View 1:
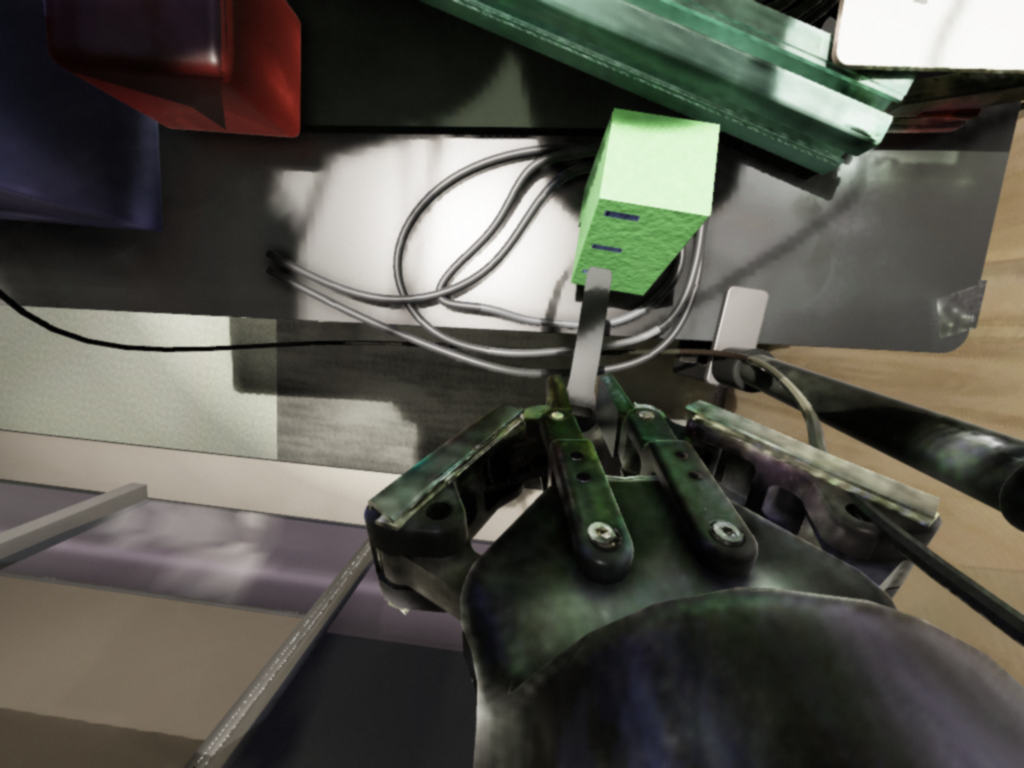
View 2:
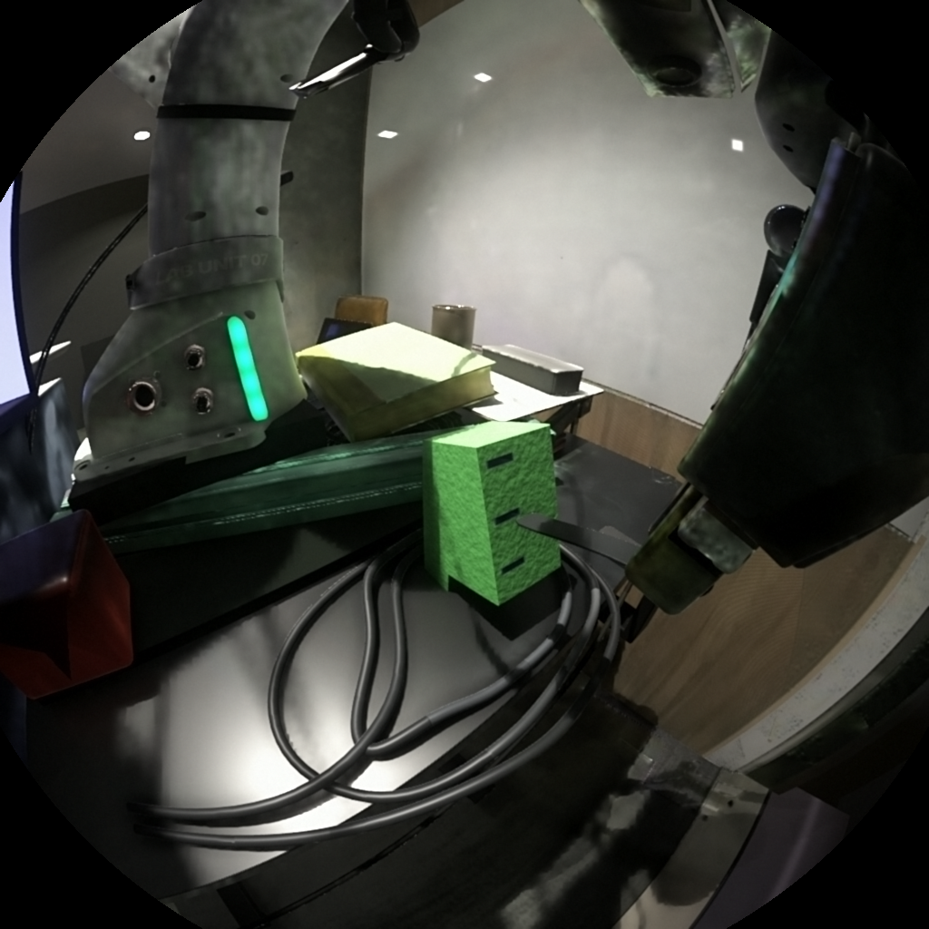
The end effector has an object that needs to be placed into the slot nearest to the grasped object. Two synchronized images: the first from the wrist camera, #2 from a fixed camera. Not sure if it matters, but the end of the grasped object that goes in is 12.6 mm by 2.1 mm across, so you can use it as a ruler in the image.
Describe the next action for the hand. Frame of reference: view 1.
Swing the object's back end 3° closer to the camera, pivoting on its leading end. Roll it 2° counterclockwise, as seen from its back end. Shift the object 1.5 mm right and 3.9 mm farther from the camera. Then guide it straight in.
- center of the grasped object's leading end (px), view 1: (600, 268)
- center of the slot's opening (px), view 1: (606, 248)
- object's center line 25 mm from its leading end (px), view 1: (592, 316)
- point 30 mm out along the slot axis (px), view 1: (598, 302)
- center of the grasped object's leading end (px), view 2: (524, 517)
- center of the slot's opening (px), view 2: (507, 516)
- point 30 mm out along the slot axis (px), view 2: (557, 532)
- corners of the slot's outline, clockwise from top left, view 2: (495, 518), (518, 507), (518, 514), (496, 525)
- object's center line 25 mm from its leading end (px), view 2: (569, 535)
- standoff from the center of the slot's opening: 13.5 mm
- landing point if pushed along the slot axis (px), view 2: (503, 510)
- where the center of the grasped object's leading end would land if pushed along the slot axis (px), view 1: (604, 243)
